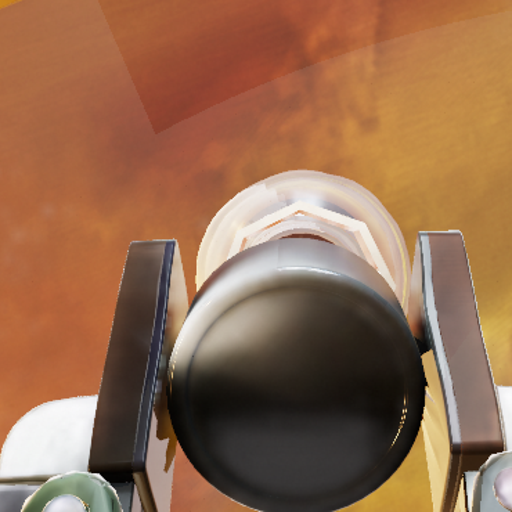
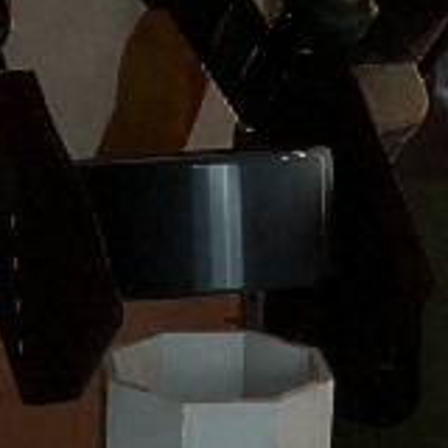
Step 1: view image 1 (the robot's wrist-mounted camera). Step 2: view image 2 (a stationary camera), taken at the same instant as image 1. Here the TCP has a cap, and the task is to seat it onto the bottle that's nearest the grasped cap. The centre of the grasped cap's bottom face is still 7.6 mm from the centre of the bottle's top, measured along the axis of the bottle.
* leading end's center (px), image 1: (295, 347)
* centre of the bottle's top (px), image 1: (304, 291)
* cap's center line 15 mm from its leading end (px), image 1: (296, 387)
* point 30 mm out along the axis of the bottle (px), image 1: (306, 302)
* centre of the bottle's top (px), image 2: (218, 364)
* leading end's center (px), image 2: (201, 287)
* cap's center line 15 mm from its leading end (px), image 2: (191, 170)
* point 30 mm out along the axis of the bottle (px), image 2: (227, 134)
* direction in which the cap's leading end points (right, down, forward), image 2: [0.06, 0.99, 0.12]
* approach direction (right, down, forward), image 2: [-0.11, 0.94, 0.32]
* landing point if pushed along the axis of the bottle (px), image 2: (199, 343)
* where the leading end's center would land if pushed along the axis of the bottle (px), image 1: (295, 342)
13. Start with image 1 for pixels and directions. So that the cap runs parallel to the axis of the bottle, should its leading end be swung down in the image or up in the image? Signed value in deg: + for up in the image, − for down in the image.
-15.1
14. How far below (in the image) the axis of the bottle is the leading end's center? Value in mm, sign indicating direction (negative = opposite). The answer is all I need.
8.0
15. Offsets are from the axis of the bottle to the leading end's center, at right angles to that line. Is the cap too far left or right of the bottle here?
left
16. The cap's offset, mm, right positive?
-1.3 mm
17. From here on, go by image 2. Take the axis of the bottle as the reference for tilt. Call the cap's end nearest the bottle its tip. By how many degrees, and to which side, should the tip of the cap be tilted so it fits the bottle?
7.1° to the left
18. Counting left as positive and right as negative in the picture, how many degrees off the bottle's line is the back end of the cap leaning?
7.1°
